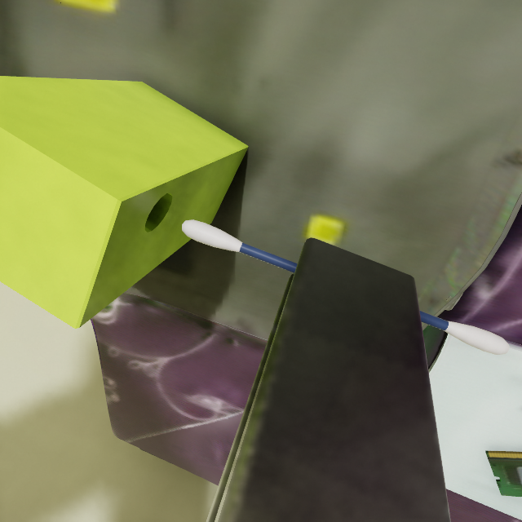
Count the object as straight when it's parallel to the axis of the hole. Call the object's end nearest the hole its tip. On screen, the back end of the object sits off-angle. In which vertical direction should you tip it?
Down
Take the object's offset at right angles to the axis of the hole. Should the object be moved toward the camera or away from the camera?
toward the camera
